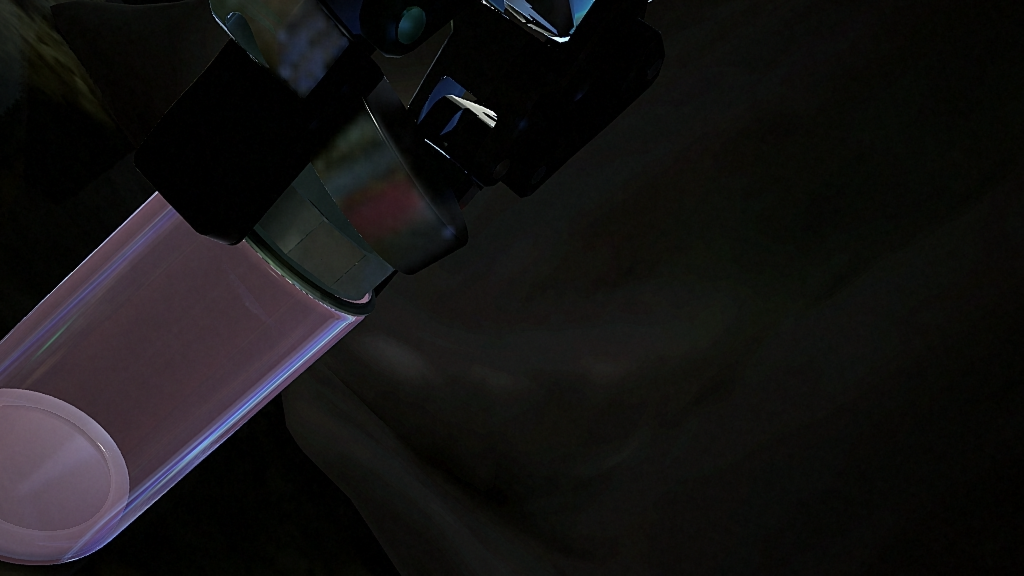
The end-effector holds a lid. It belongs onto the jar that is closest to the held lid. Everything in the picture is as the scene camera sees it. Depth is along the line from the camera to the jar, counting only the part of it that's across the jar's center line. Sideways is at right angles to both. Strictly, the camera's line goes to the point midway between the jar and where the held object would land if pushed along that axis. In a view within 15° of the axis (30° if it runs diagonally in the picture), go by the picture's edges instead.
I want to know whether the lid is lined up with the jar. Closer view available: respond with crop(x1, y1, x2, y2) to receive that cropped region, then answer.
crop(230, 10, 570, 350)
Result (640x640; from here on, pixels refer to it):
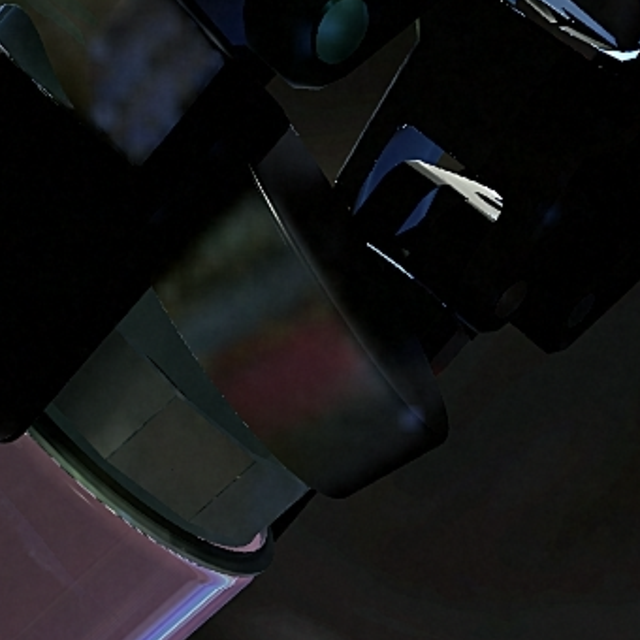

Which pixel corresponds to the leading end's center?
[236, 312]

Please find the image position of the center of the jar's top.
[197, 347]

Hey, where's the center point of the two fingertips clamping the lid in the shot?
[65, 456]

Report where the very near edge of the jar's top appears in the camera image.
[161, 379]

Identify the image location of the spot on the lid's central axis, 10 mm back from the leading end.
[320, 263]

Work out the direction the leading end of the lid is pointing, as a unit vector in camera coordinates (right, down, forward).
[-0.87, 0.48, 0.12]

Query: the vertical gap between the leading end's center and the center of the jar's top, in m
0.005 m

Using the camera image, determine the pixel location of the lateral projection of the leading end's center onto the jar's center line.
[236, 311]

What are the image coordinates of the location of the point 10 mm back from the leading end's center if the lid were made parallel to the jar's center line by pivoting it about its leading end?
[309, 246]

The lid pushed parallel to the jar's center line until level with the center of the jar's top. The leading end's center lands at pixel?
[197, 348]

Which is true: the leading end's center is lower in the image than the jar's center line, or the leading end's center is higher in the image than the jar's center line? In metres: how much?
0.000 m

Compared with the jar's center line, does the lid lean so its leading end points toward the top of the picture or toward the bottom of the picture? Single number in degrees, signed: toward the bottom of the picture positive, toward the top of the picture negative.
-11

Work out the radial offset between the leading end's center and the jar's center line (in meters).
0.000 m
